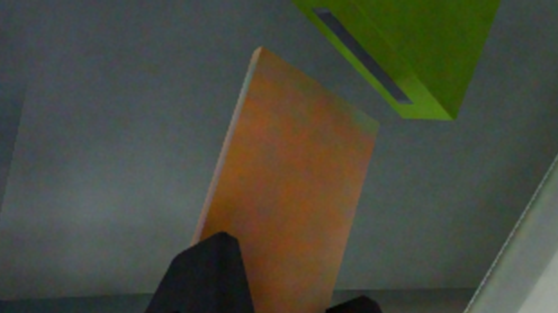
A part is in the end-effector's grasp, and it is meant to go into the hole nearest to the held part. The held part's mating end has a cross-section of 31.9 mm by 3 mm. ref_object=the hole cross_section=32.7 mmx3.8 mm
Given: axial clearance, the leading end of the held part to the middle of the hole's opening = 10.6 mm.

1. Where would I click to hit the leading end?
(320, 87)
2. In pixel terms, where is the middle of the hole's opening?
(366, 59)
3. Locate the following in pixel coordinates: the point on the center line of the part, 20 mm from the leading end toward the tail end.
(293, 174)
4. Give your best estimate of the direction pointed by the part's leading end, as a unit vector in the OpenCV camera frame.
[0.28, -0.93, 0.24]
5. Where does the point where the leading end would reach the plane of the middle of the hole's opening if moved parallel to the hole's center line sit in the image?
(338, 43)
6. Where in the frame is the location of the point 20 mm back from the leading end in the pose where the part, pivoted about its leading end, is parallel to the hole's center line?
(284, 174)
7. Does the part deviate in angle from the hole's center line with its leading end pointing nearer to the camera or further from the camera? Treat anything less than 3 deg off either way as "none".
Further
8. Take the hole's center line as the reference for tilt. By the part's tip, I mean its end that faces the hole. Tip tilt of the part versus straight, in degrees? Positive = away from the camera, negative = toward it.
+6°
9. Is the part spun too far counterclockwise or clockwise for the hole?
Counterclockwise
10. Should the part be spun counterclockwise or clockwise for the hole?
Clockwise
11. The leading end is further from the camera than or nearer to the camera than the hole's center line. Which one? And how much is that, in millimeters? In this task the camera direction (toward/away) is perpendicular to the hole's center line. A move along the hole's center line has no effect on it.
Nearer, 2 mm
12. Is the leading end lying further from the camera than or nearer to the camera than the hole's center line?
Nearer
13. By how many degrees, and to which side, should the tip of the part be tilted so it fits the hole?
5° to the right
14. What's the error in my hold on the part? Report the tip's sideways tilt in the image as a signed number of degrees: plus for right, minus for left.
-5°
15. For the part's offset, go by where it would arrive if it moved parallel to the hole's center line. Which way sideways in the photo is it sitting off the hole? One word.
left
